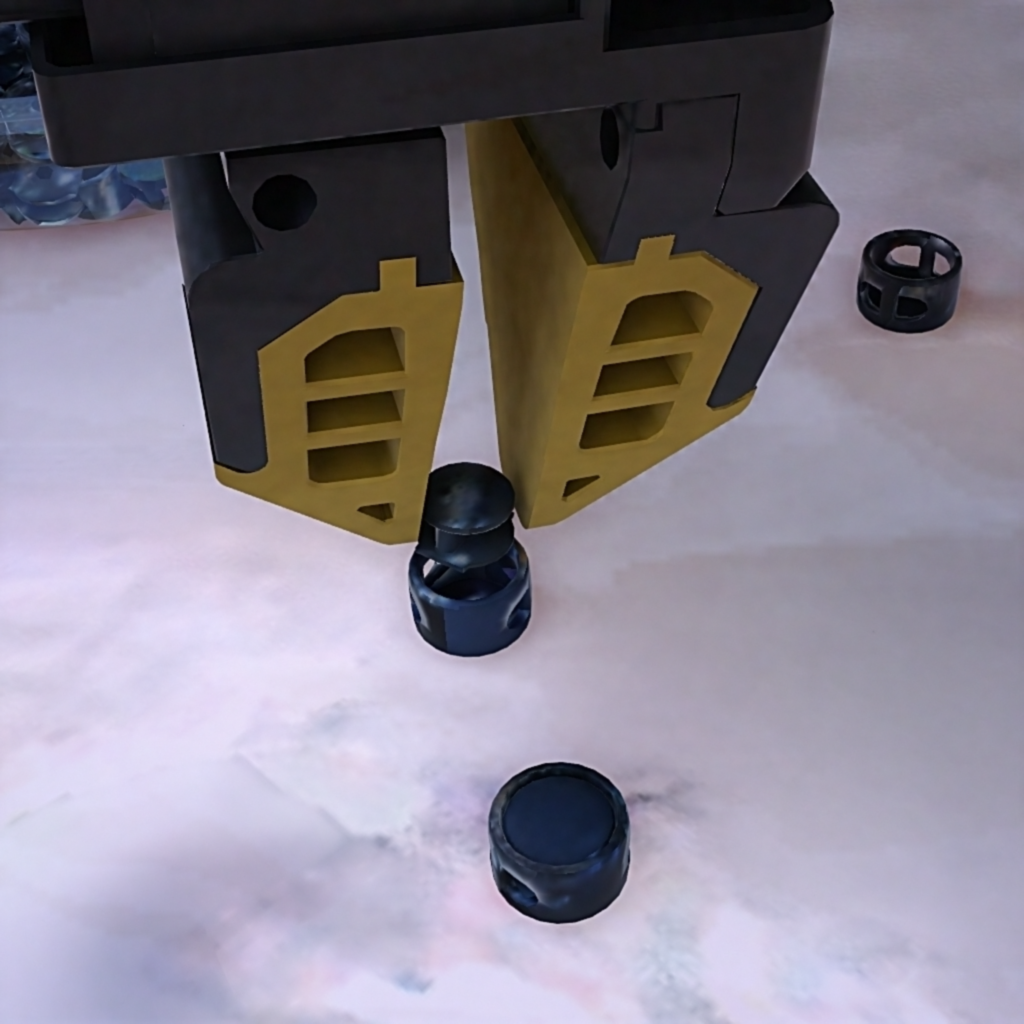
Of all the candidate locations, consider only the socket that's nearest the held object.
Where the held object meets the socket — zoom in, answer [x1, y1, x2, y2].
[350, 430, 540, 620]
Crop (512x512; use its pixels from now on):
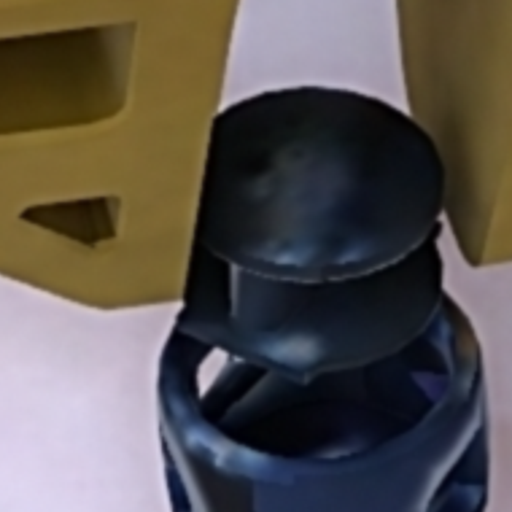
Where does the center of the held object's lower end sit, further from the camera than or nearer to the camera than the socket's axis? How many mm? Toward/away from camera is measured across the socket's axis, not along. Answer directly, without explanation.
3.1 mm further
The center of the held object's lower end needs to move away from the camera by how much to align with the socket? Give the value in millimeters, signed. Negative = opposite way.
-3.1
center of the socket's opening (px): (318, 358)
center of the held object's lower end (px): (310, 284)
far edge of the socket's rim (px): (310, 266)
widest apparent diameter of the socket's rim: 266 px
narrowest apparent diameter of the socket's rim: 187 px
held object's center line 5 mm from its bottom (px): (311, 209)
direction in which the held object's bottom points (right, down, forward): [-0.02, 0.74, 0.67]
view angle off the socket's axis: 46°
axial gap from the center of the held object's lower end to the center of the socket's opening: 2.2 mm
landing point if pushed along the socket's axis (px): (313, 315)
